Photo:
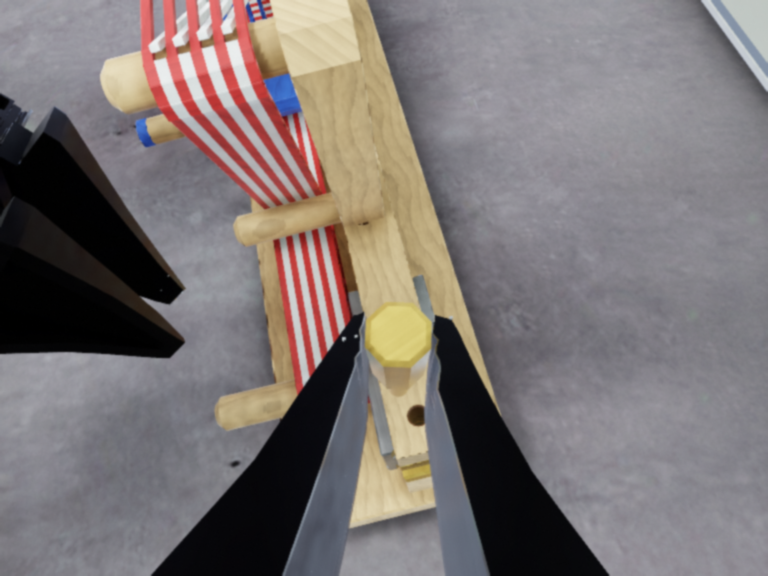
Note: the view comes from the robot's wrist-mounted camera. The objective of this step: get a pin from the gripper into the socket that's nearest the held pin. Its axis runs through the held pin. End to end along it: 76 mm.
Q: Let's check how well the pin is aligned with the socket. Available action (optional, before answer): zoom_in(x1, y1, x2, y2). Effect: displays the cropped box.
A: zoom_in(340, 300, 490, 450)
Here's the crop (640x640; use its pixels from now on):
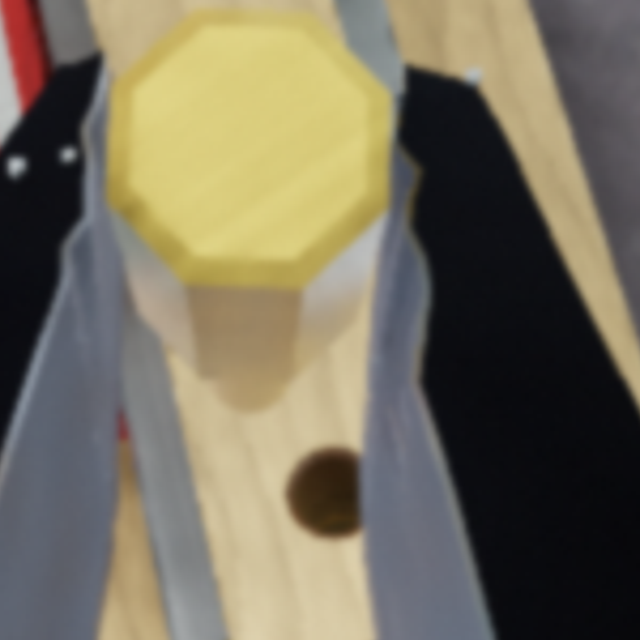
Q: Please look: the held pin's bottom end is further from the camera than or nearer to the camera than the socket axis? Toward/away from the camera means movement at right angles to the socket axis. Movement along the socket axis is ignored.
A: Nearer
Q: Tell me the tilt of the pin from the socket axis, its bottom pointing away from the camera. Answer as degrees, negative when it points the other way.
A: 13
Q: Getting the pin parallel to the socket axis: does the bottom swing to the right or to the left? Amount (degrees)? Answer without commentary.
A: Right, 2°
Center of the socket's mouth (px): (333, 492)
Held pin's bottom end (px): (249, 371)
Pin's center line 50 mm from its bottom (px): (249, 249)
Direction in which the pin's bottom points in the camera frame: [0.02, 0.28, 0.96]
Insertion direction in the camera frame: [0.11, 0.48, 0.87]
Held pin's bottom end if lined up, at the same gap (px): (299, 335)
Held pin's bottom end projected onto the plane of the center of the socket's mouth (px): (291, 523)
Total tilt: 13°
